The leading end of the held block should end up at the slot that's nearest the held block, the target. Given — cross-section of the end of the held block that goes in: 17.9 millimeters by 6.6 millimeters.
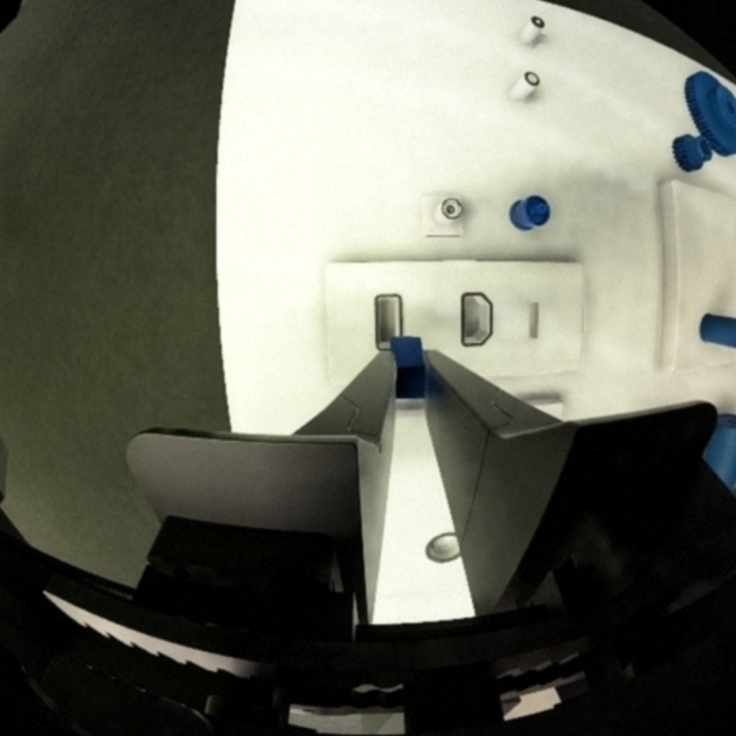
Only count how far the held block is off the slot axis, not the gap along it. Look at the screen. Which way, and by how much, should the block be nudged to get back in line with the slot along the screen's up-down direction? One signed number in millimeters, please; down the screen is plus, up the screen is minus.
-11.0 mm
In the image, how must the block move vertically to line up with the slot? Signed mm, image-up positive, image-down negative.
+11.0 mm
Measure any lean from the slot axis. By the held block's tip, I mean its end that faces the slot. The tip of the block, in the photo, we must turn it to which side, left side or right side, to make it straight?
left
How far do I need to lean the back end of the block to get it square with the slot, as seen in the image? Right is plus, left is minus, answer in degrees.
3°
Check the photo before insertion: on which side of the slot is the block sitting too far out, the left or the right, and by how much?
The right, 3.2 mm
